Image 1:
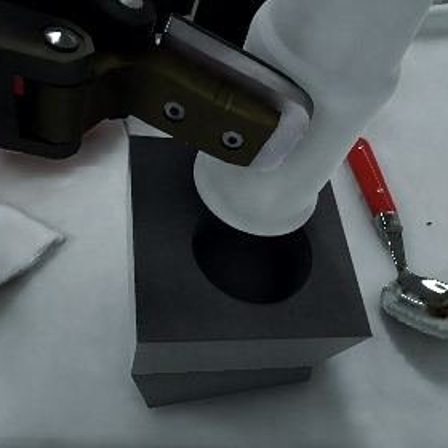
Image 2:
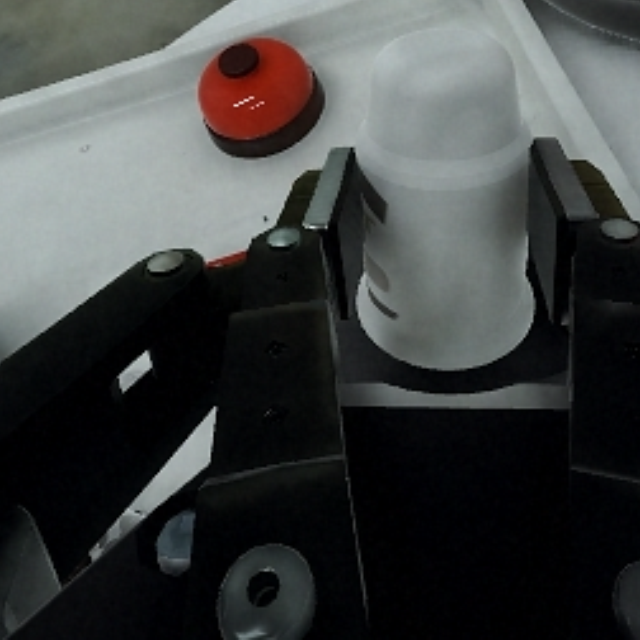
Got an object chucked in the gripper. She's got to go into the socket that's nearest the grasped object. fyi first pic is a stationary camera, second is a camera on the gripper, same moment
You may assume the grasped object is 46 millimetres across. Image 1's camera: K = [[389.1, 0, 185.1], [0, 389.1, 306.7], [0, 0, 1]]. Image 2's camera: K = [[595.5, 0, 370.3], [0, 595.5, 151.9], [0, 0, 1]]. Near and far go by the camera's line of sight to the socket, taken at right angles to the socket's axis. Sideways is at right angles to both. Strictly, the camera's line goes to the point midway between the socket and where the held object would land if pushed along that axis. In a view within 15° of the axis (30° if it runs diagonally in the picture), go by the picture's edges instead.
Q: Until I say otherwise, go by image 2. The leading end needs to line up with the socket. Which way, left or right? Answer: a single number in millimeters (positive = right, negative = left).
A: +16.8
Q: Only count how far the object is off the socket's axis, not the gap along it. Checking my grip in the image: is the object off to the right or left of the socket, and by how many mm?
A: Left, 16.8 mm
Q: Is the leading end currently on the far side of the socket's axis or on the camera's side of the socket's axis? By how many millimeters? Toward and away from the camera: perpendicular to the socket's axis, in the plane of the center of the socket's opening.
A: 9.7 mm to the camera's side
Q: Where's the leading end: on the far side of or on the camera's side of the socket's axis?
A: camera's side
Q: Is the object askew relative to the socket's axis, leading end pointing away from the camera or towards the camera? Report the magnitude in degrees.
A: 1° towards
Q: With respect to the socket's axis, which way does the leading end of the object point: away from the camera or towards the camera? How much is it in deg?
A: 1° towards
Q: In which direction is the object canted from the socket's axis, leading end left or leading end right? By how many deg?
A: 1° right
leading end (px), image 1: [256, 181]
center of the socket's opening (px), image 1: [253, 246]
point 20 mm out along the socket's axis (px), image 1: [273, 214]
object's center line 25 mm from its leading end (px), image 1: [286, 125]
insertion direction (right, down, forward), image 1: [-0.17, 0.38, 0.91]
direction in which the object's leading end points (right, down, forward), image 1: [-0.20, 0.38, 0.90]
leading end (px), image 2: [443, 298]
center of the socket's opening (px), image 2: [506, 310]
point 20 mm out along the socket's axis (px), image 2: [511, 257]
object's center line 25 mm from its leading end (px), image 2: [443, 222]
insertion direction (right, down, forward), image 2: [0.05, 0.85, 0.53]
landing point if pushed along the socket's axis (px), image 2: [443, 330]
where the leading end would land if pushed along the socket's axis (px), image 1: [245, 202]
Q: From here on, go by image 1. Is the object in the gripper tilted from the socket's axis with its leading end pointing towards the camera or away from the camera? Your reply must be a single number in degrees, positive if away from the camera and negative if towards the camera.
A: -1
